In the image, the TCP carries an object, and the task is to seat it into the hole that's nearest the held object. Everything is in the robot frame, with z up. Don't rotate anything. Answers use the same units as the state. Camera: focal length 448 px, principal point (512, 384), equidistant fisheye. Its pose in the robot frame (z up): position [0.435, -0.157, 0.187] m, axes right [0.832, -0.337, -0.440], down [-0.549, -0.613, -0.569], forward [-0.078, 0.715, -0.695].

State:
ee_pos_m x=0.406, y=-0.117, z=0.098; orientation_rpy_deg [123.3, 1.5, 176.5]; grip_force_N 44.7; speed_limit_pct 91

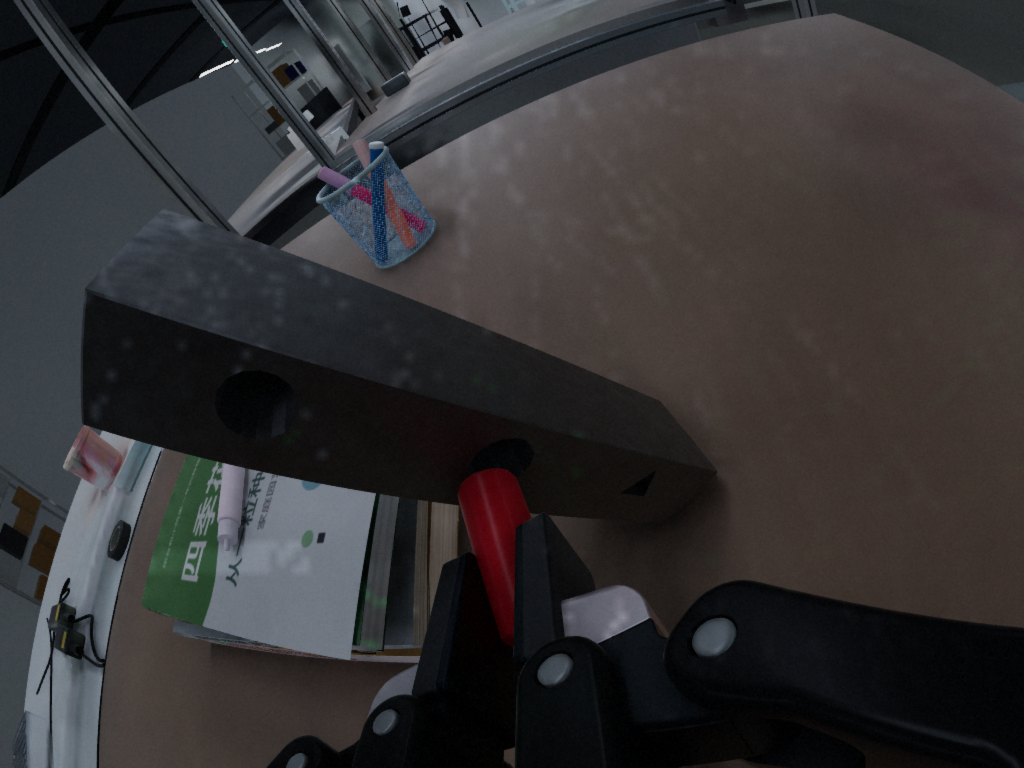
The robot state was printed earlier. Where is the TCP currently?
x=0.406, y=-0.117, z=0.098

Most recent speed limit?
91%
